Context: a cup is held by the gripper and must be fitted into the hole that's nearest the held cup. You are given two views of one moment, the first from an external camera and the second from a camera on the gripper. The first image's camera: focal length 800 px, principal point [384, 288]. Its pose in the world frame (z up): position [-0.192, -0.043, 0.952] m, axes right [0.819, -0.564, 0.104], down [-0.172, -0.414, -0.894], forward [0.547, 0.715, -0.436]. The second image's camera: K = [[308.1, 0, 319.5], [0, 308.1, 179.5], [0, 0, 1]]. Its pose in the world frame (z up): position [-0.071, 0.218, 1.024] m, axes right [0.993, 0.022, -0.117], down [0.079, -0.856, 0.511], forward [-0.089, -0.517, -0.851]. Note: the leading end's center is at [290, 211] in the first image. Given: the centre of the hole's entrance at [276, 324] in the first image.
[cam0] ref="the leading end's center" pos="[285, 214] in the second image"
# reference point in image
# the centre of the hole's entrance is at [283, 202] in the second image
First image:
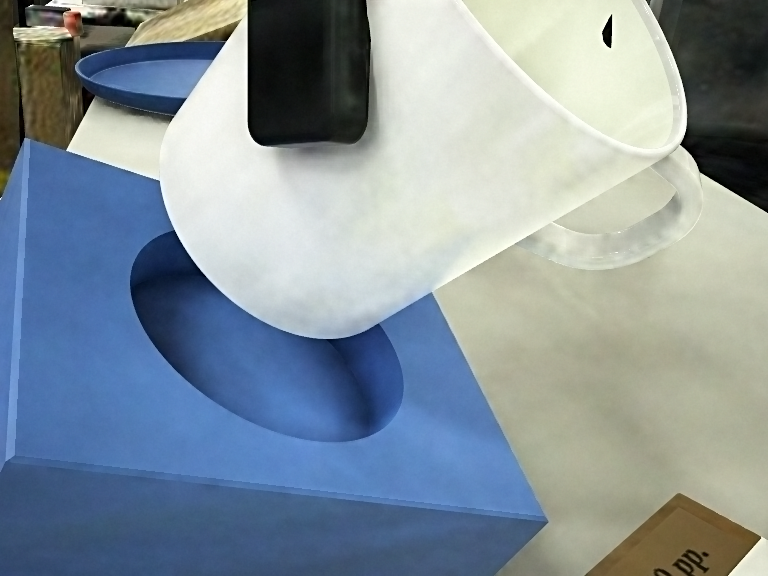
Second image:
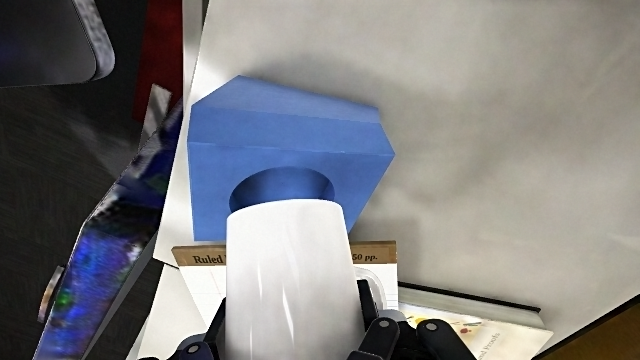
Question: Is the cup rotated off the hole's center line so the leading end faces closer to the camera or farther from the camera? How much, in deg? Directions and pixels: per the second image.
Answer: 21° closer

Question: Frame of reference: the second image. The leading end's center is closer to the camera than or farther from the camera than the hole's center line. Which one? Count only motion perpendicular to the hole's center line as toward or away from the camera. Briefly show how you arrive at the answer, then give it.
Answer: The second image: leading end at [285, 214], hole at [283, 202]
The first image: leading end at [290, 211], hole at [276, 324]
Let g be the gap along the axis, d the offset away from the second image's camera, and s the offset to the right in the second image
s ≈ 0.1 mm
In the second image it looks 7.5 mm out along the axis: 0.81 g + 0.59 d = 7.5
In the first image it looks 23.7 mm out along the axis: 0.83 g - 0.38 d + 0.4 s = 23.7
Solving: g = 21.1 mm, d = -16.2 mm
Answer: closer

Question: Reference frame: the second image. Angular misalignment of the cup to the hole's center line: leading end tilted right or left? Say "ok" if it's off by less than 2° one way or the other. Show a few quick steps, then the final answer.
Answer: Leading end at [285, 214]
50 mm back along its center line: [294, 307]
If it were straight, that would be at [297, 301]
The difference has a component of 4.5 px left
At about 2.01 px/mm, that's 4.5 / 2.01 = 2.2 mm
Its rear end leans asin(2.2 / 50) = 3° that way, so its leading end points right
Answer: right

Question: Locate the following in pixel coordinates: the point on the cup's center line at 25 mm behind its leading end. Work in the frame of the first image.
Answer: [355, 151]

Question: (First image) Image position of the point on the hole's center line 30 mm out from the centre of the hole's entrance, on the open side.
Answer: [340, 225]

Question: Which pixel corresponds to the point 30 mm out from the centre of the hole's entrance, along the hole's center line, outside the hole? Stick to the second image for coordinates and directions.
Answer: [289, 242]

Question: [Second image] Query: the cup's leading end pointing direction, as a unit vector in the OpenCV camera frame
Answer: [-0.13, -0.94, 0.32]

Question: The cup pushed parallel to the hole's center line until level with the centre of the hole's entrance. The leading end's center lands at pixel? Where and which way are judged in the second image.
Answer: [281, 187]

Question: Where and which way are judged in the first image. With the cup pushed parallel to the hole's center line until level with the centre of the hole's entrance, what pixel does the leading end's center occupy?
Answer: [250, 277]
